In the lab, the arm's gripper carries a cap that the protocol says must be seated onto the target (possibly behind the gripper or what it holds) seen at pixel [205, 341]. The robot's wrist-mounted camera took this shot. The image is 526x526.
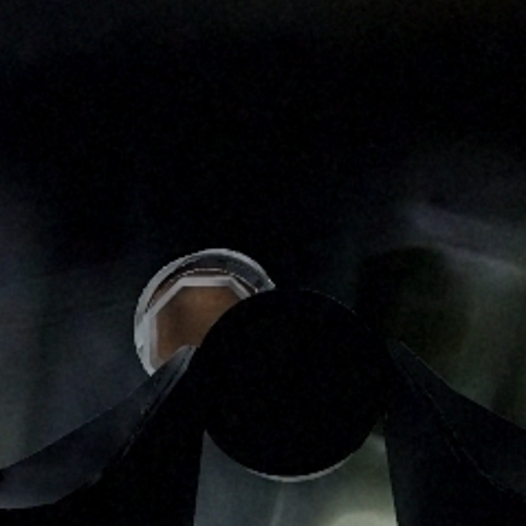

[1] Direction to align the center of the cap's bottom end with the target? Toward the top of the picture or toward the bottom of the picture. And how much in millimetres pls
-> 8.5 mm up
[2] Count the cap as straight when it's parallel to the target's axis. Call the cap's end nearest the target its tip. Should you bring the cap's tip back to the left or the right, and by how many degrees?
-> The left, 5°
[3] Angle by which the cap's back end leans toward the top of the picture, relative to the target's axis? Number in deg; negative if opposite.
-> 20
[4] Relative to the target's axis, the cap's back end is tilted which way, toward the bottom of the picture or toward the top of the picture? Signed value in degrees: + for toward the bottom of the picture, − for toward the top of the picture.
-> -20
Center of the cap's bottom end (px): (291, 393)
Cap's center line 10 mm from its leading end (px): (289, 386)
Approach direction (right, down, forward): [-0.06, -0.05, 1.00]
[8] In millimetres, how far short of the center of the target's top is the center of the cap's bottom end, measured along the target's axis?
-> Hard to tell when looking along the axis: about 16 to 35 mm. A look from the side would help.
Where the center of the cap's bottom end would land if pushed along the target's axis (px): (285, 377)
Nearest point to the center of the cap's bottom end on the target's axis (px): (201, 354)
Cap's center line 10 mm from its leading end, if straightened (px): (294, 404)
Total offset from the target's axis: 20.4 mm
